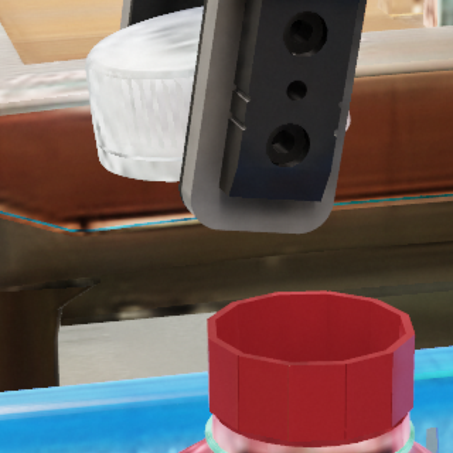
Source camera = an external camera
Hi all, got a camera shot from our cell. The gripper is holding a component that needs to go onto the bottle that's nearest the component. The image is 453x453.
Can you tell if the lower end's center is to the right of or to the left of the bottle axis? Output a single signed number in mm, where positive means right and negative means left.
-13.6
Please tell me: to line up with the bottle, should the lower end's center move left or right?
right
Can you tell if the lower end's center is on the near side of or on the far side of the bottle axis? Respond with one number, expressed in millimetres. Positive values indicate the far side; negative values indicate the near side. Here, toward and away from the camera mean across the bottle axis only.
-2.4
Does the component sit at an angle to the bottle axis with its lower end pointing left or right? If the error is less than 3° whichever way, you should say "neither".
right
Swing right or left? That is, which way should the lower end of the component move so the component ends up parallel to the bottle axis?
left
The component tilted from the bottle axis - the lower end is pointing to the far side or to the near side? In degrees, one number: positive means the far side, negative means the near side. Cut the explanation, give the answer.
2.4
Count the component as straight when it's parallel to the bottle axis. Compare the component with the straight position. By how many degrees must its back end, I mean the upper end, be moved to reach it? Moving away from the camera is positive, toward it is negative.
+2.4°
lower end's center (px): [223, 136]
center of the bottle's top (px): [309, 326]
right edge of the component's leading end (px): [350, 118]
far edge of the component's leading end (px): [225, 99]
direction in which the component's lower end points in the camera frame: [0.18, 0.91, 0.37]
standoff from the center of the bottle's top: 33.3 mm
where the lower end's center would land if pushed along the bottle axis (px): [226, 332]
